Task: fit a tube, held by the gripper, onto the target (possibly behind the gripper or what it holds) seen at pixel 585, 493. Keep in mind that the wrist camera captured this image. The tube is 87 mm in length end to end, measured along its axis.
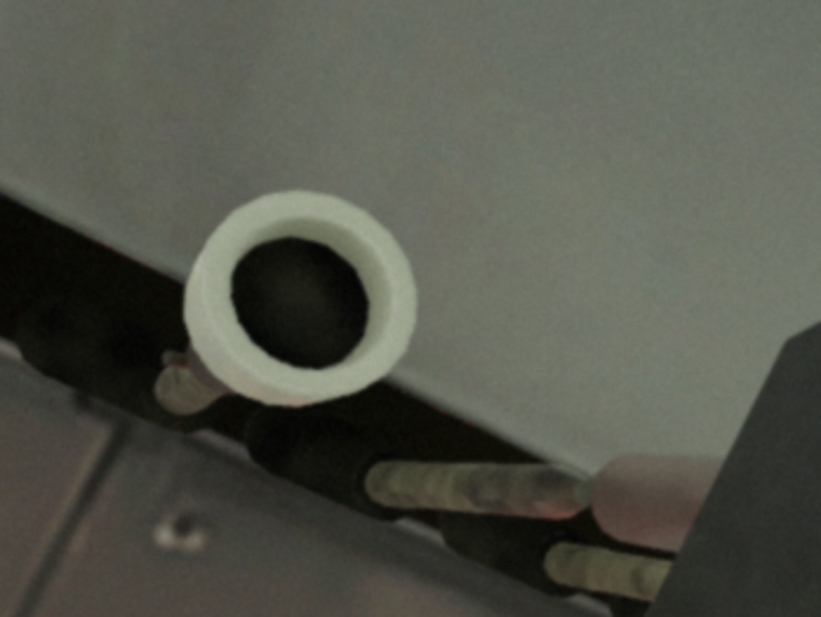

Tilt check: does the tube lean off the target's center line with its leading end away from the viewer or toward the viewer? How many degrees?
0°

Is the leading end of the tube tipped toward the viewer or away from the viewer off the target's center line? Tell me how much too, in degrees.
0°

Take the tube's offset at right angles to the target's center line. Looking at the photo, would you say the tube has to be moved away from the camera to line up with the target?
Yes

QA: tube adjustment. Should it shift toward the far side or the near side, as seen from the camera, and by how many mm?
Far side, 4 mm

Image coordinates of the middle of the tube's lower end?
(633, 497)

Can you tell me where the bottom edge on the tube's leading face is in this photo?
(630, 543)

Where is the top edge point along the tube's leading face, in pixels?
(635, 452)

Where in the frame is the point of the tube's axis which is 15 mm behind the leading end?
(679, 503)

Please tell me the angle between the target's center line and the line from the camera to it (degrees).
20°

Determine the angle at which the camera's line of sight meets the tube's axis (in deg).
22°

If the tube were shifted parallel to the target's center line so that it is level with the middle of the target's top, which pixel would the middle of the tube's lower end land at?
(562, 493)
